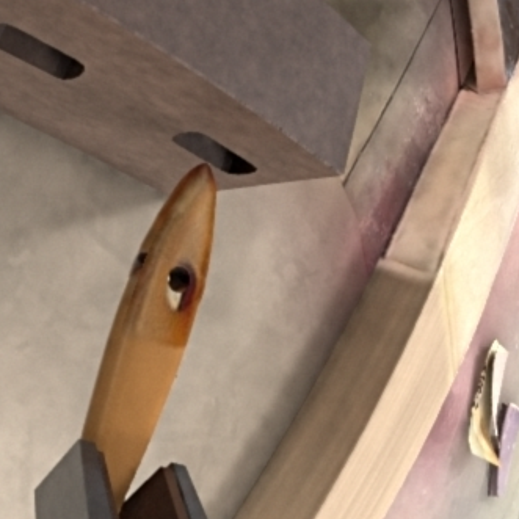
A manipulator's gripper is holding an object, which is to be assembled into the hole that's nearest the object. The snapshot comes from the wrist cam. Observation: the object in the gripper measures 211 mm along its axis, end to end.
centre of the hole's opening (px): x=214, y=154
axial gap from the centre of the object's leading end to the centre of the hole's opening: 0.0064 m
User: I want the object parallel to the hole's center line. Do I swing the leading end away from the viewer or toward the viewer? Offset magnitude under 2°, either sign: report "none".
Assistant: none
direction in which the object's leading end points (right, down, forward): [0.32, -0.94, 0.10]
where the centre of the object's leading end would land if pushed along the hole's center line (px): x=211, y=143
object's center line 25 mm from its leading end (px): x=176, y=252
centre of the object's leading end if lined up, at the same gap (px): x=208, y=174
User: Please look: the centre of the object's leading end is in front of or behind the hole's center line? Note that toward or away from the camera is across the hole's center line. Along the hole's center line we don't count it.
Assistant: in front
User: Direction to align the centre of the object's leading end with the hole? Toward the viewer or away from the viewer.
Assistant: away
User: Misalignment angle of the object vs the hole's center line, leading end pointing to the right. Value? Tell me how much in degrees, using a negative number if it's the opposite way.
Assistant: 0
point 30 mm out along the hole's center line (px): x=182, y=255
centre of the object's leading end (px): x=205, y=164
